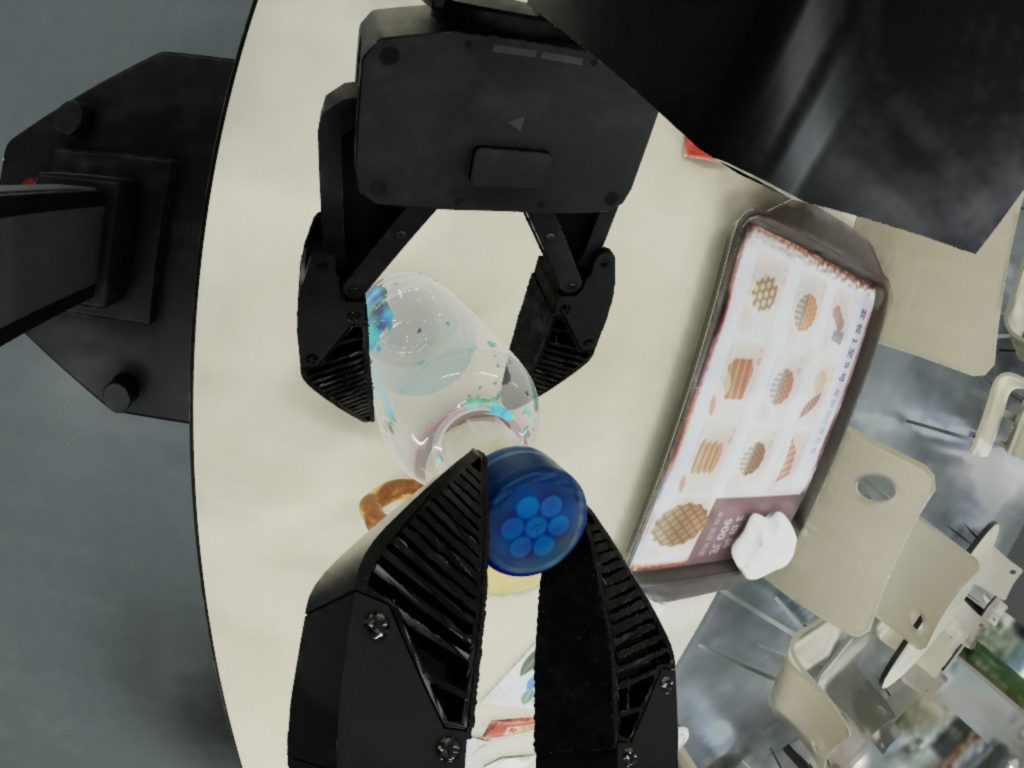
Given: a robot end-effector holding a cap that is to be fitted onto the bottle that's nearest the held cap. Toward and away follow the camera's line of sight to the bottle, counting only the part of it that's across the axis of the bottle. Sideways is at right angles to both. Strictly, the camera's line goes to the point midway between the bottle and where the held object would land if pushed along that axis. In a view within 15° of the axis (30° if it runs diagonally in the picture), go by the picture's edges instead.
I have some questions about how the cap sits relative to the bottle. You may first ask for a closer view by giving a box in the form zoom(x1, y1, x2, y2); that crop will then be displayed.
zoom(380, 370, 620, 610)
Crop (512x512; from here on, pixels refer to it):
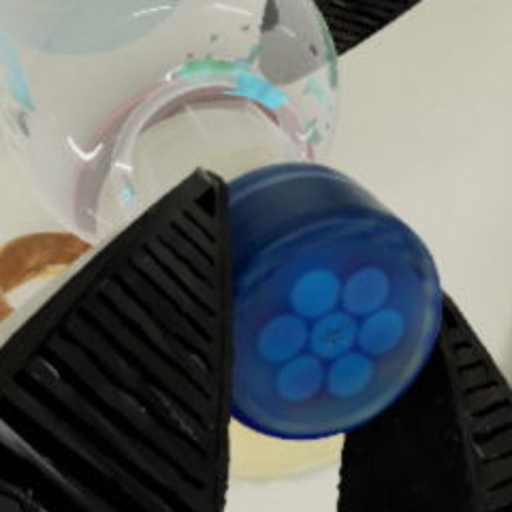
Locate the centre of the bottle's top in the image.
(238, 209)
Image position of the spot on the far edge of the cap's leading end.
(329, 357)
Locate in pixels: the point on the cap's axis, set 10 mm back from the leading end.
(310, 310)
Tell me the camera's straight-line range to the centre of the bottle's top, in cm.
16.3 cm
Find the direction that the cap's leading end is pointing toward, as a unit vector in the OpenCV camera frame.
[-0.38, -0.22, 0.90]
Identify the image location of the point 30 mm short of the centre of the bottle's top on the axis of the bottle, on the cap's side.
(307, 324)
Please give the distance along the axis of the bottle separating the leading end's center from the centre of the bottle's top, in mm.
25
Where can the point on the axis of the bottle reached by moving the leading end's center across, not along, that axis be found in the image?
(295, 303)
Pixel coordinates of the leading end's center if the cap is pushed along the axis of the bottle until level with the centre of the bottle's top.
(222, 183)
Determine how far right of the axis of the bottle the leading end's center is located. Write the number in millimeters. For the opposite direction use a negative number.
0
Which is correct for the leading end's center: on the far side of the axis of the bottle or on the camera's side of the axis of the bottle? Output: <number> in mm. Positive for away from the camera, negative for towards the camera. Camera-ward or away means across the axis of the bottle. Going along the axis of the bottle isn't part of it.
-5
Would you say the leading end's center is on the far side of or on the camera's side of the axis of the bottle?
camera's side
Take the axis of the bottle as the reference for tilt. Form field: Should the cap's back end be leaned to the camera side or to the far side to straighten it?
The back end should be leaned 5.0° to the far side.
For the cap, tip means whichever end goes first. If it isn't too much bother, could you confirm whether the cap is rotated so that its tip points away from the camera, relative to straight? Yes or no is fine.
Yes
